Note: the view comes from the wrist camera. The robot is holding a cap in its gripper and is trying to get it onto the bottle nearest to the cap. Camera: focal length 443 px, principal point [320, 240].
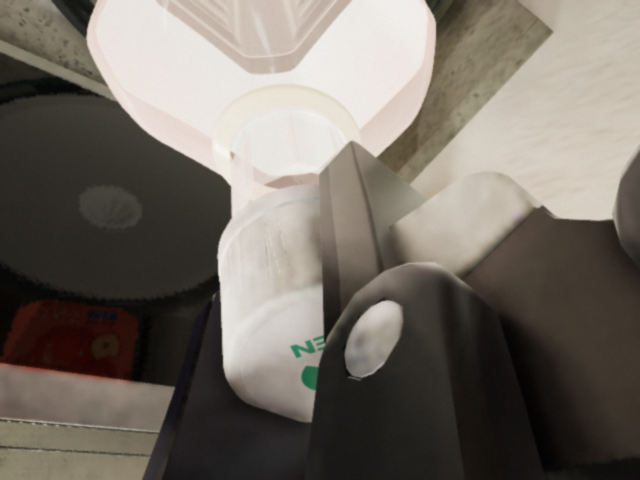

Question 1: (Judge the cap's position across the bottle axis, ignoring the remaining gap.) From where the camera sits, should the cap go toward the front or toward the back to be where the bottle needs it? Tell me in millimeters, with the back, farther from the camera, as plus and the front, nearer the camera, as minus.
-1.7 mm
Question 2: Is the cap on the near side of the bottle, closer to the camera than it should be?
No
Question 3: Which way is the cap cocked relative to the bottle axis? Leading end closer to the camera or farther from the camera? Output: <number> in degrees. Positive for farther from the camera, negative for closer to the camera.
9
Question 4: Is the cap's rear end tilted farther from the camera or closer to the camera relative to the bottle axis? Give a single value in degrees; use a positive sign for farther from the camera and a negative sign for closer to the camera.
-9
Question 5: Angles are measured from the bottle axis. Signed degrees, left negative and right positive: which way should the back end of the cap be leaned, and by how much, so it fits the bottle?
-2°
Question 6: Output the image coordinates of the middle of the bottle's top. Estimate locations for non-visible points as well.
[301, 217]
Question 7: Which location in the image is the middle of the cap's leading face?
[308, 258]
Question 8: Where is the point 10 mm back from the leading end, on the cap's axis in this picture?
[316, 298]
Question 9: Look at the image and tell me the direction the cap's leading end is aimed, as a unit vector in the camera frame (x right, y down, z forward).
[-0.16, -0.60, 0.78]
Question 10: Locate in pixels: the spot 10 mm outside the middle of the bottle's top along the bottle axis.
[307, 257]
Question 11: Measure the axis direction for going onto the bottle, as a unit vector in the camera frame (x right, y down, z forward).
[-0.14, -0.72, 0.68]
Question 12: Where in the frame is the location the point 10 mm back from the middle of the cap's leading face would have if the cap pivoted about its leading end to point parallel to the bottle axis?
[315, 305]
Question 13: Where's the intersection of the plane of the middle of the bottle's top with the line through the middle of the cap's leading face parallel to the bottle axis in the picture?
[302, 224]
